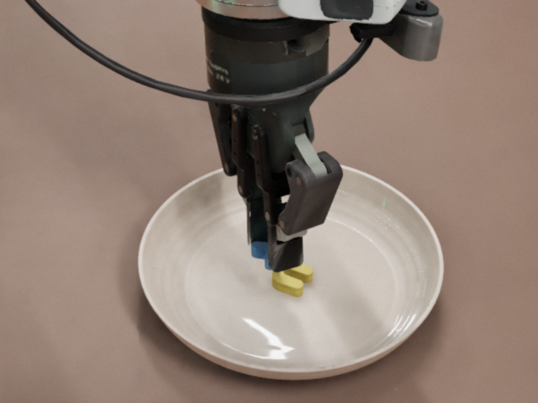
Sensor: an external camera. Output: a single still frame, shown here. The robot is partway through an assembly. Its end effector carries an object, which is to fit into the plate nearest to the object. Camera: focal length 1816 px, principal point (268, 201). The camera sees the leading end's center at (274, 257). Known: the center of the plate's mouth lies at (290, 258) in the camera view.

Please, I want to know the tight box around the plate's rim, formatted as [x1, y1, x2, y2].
[142, 162, 437, 368]

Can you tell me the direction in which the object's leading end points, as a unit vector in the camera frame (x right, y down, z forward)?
[0.05, 0.84, 0.54]

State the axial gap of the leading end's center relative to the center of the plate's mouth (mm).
8

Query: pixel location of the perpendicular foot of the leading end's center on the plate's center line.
(291, 250)

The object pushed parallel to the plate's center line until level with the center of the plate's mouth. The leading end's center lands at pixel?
(274, 265)

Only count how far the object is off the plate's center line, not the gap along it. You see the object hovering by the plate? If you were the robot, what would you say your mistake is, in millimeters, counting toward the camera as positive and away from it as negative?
+7 mm

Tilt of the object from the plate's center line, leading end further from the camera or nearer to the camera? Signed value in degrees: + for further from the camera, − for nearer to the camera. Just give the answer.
-10

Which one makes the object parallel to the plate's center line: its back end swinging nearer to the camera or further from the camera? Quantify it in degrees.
10° nearer

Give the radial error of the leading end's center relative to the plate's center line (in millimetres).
12
